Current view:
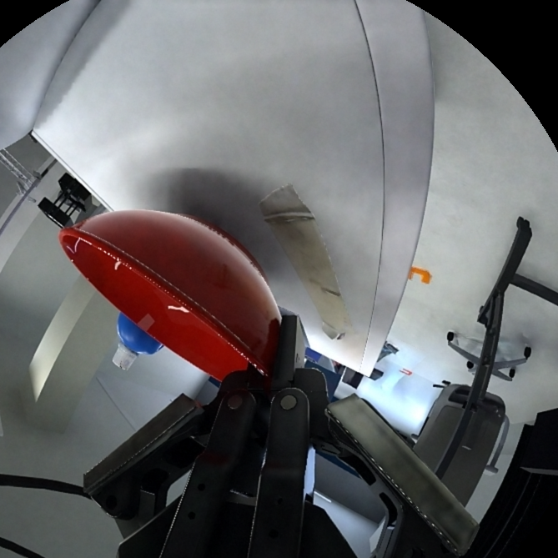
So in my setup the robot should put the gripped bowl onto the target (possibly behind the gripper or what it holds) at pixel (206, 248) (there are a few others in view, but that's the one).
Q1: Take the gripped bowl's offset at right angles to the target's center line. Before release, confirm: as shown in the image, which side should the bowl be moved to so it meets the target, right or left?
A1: Left
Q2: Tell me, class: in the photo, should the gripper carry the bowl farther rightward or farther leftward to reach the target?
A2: It should carry it farther leftward.
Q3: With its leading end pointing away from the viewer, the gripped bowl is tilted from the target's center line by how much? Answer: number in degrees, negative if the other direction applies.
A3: 9.2
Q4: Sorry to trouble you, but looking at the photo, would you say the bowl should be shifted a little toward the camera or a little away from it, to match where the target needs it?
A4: away
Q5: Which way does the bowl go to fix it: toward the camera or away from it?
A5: Away from the camera, 13.3 mm.
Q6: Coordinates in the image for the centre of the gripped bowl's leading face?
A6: [210, 267]
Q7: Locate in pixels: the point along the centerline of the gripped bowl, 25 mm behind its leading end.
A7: [187, 296]
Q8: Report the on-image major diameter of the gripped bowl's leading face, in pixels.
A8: 135 px
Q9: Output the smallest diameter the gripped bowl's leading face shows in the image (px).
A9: 61 px
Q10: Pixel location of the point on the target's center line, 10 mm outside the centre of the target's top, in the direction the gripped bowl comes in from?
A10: [198, 258]
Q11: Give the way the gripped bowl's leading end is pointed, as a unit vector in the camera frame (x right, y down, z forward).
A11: [0.52, -0.79, 0.32]
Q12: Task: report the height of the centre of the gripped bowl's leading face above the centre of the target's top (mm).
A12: 13.6 mm
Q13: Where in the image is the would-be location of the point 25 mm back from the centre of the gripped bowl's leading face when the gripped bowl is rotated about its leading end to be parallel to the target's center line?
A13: [188, 298]
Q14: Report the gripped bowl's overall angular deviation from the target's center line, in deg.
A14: 9.6°
